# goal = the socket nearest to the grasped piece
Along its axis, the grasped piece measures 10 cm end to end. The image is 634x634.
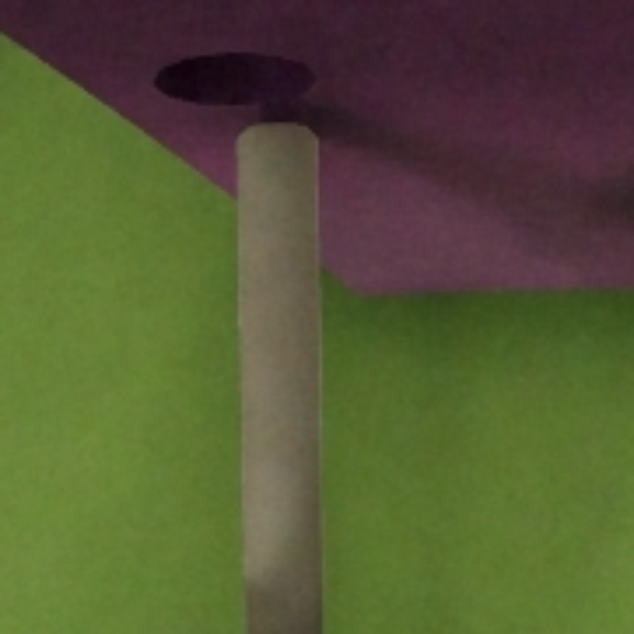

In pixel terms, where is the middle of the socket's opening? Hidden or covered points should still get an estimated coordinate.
(234, 80)

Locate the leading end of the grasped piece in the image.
(276, 129)

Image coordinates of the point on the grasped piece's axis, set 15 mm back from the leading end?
(281, 406)

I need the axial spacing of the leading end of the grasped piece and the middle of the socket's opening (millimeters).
1.2 mm

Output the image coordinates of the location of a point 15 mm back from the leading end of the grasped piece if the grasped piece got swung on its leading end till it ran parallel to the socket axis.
(282, 404)

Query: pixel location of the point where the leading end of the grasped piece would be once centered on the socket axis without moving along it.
(235, 102)

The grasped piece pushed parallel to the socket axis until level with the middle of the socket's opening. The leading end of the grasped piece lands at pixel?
(276, 108)

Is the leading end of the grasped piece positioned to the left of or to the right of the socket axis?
right

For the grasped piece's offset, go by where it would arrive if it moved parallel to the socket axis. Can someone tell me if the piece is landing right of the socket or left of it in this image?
It's landing right of it.

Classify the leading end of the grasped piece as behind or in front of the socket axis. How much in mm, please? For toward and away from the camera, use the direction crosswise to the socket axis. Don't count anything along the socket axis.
behind, 4.7 mm

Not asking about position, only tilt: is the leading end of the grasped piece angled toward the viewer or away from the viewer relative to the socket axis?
toward

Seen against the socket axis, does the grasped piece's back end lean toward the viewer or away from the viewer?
away

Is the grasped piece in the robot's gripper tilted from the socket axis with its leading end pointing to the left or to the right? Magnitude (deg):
0°

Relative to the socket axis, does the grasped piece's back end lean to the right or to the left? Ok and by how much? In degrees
0°
